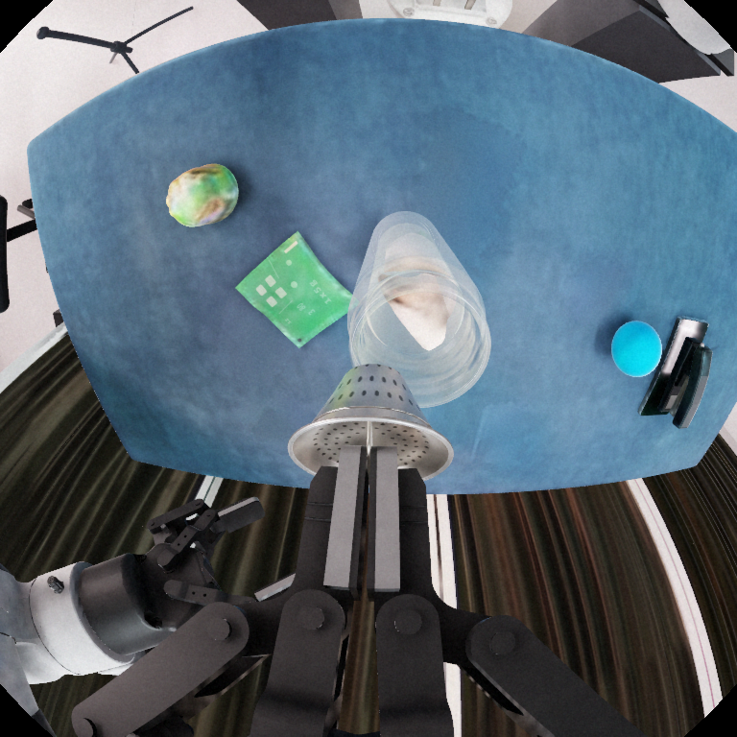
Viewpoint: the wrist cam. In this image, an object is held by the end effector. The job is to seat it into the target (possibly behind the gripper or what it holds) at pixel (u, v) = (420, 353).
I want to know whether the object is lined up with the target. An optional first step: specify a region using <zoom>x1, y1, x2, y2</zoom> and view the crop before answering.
<zoom>230, 220, 550, 540</zoom>
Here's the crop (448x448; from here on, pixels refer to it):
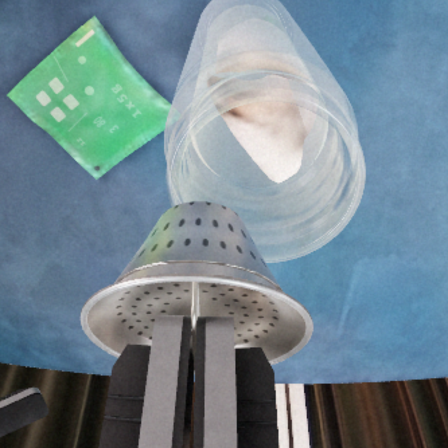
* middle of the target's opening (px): (267, 186)
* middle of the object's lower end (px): (201, 229)
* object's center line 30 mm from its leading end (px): (195, 350)
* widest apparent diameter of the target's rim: 178 px
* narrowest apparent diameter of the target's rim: 153 px
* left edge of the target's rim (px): (177, 188)
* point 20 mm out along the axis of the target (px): (272, 229)
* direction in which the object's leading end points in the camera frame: [0.05, -0.77, 0.64]
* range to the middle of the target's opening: 12.8 cm
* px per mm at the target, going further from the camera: 3.2
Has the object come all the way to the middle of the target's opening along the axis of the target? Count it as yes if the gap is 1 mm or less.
no
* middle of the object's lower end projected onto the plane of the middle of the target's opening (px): (205, 181)
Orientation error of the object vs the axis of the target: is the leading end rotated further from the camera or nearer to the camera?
nearer
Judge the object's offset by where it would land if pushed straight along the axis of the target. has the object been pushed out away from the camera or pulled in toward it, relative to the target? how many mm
pulled in toward the camera, 2 mm
